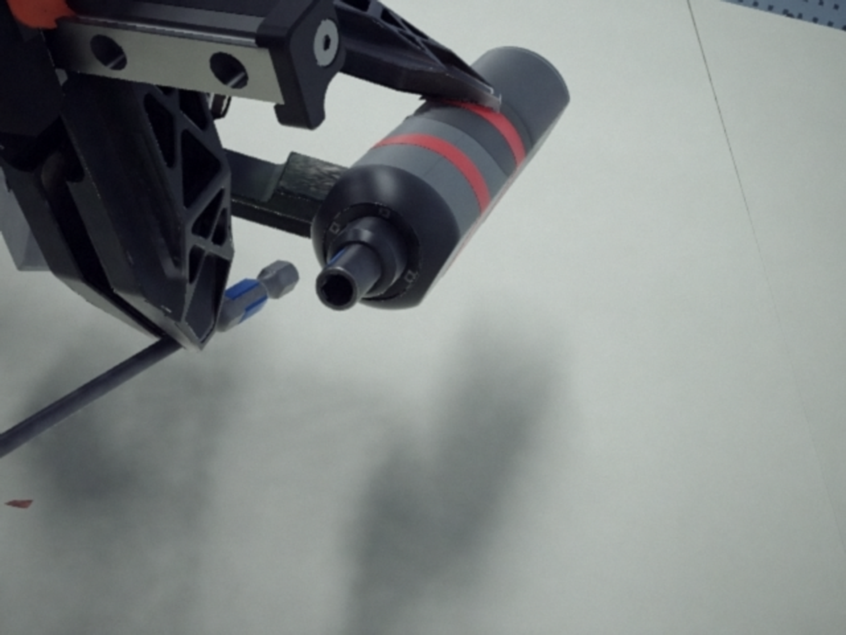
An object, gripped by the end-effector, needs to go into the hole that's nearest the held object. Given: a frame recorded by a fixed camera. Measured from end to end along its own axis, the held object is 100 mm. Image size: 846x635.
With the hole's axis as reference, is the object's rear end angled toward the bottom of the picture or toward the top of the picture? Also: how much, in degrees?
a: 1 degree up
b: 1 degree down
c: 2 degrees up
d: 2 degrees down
d
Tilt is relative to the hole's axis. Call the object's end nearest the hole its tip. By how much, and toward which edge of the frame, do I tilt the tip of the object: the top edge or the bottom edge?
2° toward the bottom edge
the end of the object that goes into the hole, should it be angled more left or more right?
left
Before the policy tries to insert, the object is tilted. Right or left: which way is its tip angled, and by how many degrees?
Right, 13 degrees
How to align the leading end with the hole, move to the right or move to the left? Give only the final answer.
right
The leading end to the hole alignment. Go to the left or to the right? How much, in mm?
8.1 mm right
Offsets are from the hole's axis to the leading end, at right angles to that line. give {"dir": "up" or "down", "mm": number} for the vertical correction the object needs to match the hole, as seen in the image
{"dir": "down", "mm": 5.7}
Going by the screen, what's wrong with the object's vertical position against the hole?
It's high
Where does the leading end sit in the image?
(288, 273)
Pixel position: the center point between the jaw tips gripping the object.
(186, 339)
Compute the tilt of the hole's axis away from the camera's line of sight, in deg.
29
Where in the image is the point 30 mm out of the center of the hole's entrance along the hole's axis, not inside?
(287, 343)
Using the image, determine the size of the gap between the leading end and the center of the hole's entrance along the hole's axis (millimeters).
7.5
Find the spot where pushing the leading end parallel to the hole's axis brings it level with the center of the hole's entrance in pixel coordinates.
(300, 261)
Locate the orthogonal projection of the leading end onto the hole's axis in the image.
(325, 302)
